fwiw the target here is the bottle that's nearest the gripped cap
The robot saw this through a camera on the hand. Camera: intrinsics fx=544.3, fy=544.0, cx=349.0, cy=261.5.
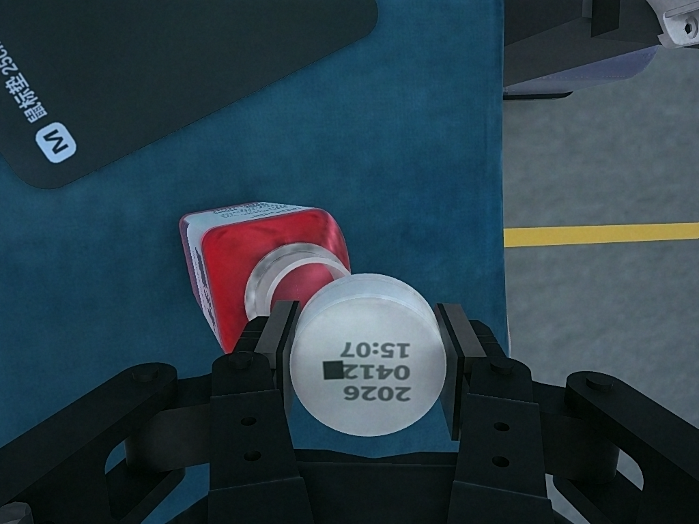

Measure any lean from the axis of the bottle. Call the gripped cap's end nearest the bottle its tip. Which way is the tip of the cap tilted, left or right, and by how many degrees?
Right, 21.9 degrees

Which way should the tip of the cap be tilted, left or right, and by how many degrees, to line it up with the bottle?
Left, 21.9 degrees

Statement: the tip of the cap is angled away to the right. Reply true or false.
true

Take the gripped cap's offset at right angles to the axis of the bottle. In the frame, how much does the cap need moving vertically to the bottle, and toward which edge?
2.8 mm, toward the top edge

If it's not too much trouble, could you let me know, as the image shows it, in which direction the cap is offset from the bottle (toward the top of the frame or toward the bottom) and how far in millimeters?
Toward the bottom of the frame, 2.8 mm

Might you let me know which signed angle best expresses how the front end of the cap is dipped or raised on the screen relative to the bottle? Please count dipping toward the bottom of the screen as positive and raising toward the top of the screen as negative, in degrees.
-8.8°

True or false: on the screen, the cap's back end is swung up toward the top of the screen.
False

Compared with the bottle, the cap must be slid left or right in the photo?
Left
